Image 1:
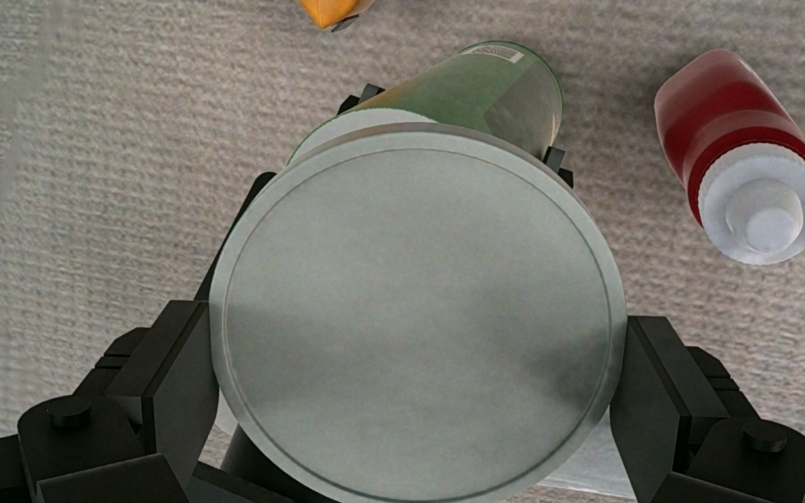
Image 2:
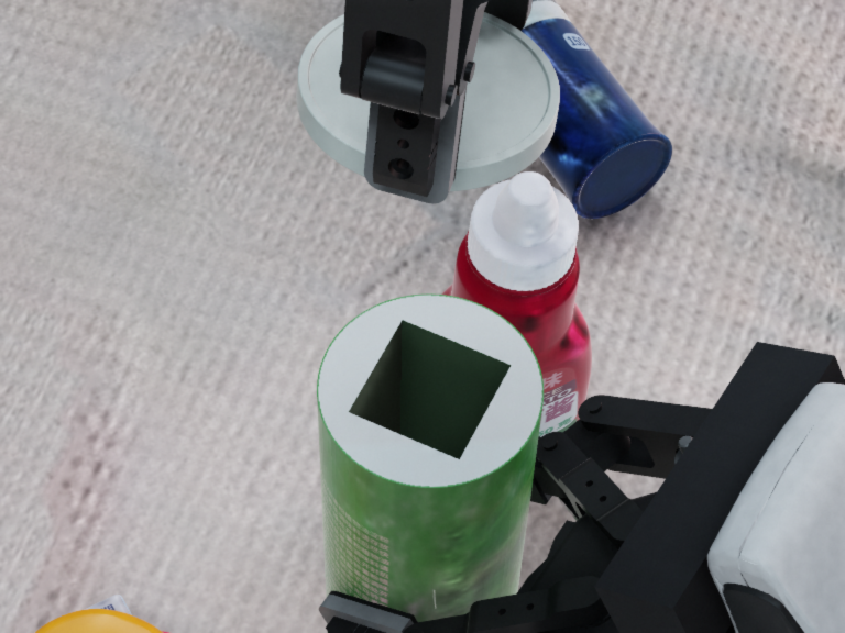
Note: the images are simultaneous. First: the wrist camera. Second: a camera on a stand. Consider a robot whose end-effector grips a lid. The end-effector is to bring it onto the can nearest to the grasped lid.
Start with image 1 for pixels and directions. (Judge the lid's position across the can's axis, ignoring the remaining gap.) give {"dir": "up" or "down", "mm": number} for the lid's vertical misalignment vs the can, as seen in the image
{"dir": "up", "mm": 12.4}
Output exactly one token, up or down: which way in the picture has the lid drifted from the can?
up
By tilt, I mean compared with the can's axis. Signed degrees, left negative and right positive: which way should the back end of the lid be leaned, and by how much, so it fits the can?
-12°
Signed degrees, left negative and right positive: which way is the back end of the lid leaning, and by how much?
+12°
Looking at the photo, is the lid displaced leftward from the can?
No
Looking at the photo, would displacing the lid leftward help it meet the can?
Yes
